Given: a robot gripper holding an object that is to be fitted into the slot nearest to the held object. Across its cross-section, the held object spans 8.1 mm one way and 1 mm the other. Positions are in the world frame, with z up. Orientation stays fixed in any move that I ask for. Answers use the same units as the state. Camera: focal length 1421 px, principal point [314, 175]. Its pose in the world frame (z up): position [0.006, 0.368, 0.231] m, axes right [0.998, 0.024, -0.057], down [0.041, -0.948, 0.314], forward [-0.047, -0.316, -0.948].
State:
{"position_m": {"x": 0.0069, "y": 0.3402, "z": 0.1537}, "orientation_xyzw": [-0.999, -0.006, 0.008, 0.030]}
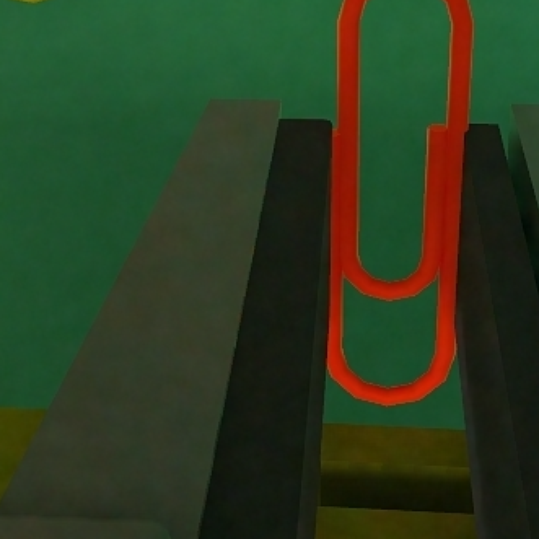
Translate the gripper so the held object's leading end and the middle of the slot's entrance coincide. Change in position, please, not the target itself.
{"x": 0.0011, "y": -0.0038, "z": 0.0030}
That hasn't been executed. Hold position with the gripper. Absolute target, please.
{"x": 0.0069, "y": 0.3402, "z": 0.1537}
